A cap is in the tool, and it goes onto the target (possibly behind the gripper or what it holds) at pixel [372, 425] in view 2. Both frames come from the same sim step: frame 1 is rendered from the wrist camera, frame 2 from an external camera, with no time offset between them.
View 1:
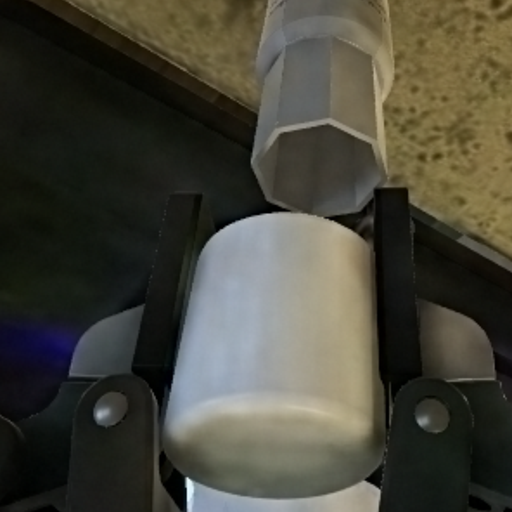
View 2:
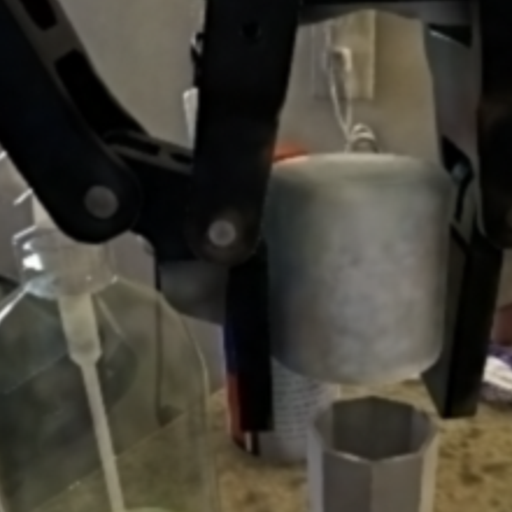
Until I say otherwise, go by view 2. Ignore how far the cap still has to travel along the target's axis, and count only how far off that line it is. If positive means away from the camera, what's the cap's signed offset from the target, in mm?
-5 mm
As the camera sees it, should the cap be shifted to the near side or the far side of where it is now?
the far side
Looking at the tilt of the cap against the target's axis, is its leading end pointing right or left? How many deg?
left, 1 degree
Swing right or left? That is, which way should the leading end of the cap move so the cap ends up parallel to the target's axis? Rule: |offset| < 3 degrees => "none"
none
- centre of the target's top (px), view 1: [319, 172]
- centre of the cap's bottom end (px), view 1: [290, 267]
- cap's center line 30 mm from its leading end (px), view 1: [280, 418]
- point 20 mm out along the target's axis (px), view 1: [316, 242]
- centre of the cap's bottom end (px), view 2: [353, 348]
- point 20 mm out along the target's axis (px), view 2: [375, 346]
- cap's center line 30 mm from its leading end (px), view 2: [357, 203]
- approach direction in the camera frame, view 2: [0.03, 0.90, 0.44]
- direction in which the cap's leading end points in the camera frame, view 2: [0.02, 0.89, 0.45]
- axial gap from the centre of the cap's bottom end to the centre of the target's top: 0.022 m
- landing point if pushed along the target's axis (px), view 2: [351, 438]
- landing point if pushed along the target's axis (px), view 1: [296, 187]
